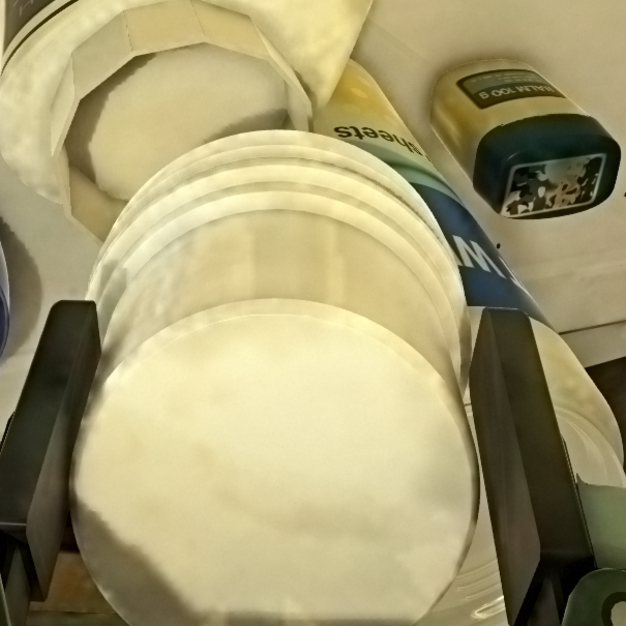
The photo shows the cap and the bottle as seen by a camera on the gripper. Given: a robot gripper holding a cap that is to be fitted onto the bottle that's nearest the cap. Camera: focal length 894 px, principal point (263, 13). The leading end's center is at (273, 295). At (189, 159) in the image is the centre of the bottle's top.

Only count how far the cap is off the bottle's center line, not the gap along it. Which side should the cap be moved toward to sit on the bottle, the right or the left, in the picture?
left
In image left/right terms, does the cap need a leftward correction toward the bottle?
Yes
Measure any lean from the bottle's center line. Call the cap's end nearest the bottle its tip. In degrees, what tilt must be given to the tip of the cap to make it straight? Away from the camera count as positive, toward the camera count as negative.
-18°
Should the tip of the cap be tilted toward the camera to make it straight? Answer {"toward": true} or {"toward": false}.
{"toward": true}
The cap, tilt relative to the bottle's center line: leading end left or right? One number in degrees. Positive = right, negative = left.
9
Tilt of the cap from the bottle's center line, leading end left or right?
right
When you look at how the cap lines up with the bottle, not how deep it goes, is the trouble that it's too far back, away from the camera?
Yes
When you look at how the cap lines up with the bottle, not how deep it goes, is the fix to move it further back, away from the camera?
No
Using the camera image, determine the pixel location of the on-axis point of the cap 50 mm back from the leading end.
(273, 443)
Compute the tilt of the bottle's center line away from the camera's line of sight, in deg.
33°
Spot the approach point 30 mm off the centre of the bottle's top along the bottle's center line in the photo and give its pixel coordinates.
(209, 234)
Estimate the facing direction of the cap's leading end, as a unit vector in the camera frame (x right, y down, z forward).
[0.01, -0.14, 0.99]
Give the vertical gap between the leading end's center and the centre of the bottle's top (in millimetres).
40.4 mm
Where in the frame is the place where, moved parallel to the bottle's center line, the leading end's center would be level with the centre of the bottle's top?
(237, 187)
